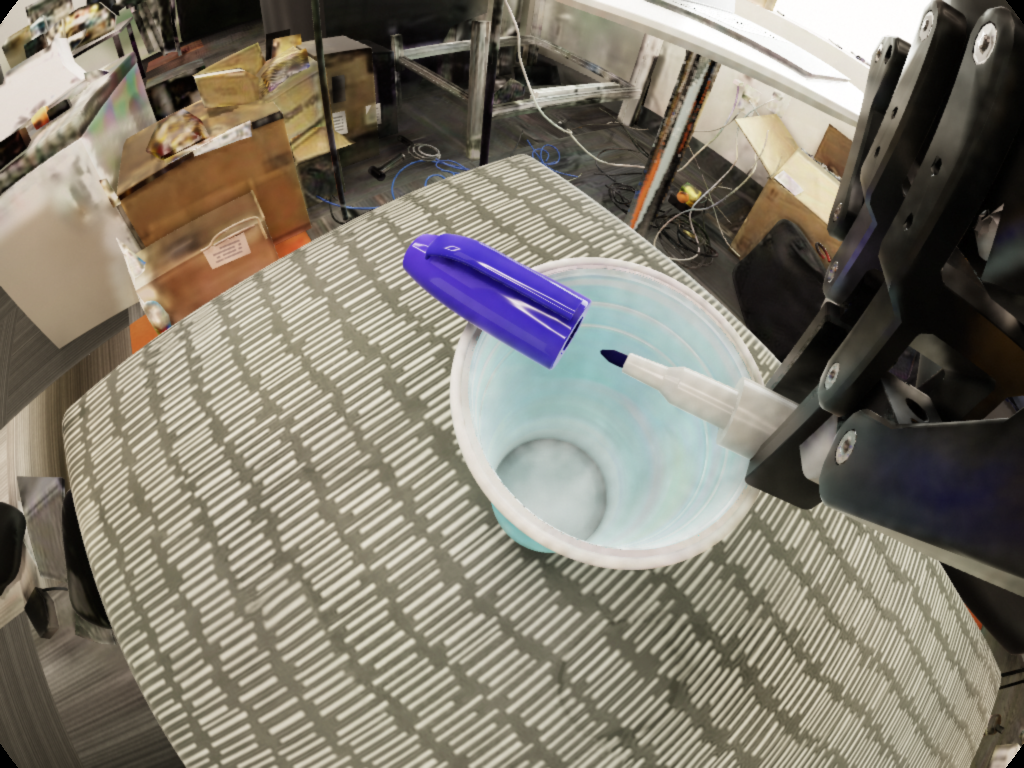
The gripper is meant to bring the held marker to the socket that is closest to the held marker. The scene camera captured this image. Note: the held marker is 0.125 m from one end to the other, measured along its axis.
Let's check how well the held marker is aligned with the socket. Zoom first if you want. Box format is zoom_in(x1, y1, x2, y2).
zoom_in(530, 290, 690, 450)
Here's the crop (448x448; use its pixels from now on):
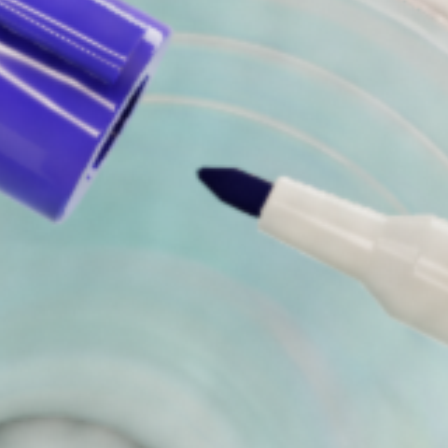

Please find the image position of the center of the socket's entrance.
(117, 124)

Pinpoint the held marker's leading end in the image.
(196, 170)

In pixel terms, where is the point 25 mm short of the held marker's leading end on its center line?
(435, 276)

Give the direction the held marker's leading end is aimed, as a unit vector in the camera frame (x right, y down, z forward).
[-0.87, -0.40, 0.29]

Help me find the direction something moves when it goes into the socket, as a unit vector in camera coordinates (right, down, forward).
[-0.86, -0.50, 0.14]

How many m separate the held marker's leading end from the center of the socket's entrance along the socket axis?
0.0083 m

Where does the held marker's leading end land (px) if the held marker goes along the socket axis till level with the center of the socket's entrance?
(120, 128)

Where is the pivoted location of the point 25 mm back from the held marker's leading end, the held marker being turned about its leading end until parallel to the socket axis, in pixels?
(417, 300)

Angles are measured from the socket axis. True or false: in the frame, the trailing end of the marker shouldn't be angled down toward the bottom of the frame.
False

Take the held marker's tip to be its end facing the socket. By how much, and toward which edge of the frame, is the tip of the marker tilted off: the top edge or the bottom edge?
6.4° toward the bottom edge

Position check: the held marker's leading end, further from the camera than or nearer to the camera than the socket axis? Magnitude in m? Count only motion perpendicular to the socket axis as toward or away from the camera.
Hard to tell from this view: somewhere between 0.0020 m further and 0.0160 m further. I'd look again from closer, or from another side.

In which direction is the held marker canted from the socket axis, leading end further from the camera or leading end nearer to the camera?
Further
